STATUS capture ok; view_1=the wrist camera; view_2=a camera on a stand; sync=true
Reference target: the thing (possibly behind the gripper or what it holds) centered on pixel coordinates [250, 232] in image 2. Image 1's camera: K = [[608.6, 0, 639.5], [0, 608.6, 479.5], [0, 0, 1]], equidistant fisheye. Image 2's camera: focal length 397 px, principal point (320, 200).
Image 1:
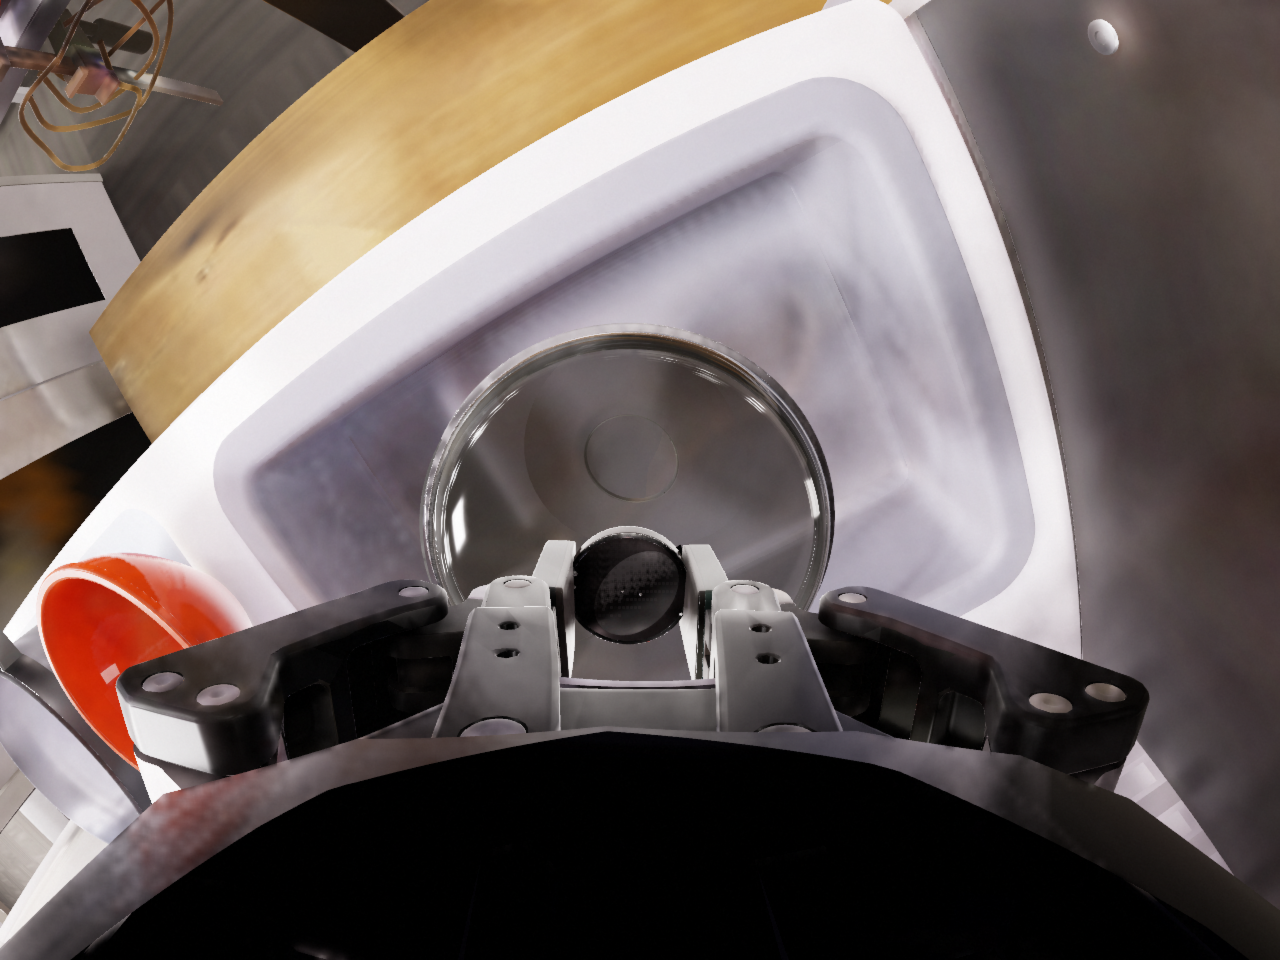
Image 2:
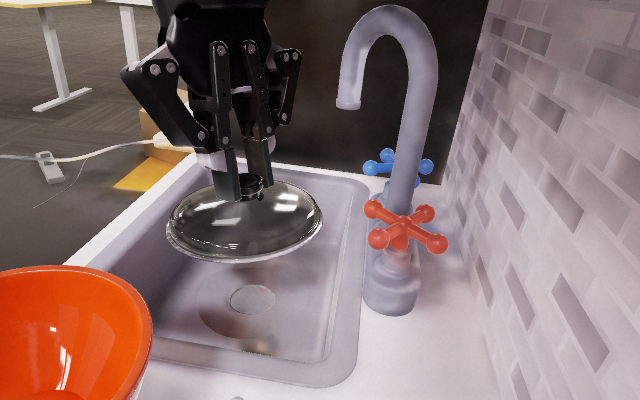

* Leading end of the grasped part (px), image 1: (629, 536)
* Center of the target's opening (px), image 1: (633, 528)
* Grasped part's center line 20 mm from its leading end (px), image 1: (628, 564)
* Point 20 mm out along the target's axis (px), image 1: (632, 561)
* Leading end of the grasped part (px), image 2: (247, 221)
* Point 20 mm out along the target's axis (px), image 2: (250, 211)
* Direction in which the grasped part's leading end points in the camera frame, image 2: [0.00, 0.90, 0.43]
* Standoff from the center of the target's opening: 10.4 mm
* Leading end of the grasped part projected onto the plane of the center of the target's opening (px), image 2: (247, 231)
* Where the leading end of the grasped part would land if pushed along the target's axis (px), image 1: (629, 520)
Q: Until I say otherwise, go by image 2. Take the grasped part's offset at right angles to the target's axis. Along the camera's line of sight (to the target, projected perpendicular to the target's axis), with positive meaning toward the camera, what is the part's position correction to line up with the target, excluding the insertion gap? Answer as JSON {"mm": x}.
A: {"mm": 1.3}
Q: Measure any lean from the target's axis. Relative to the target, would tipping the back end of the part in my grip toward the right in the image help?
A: Yes
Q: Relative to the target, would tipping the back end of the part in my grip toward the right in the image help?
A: Yes
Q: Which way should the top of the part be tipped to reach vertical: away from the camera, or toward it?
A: toward
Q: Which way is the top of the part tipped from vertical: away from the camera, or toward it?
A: away
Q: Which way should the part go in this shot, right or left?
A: It should go right.
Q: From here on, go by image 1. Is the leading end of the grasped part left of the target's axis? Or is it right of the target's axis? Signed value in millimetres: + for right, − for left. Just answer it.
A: -1.1
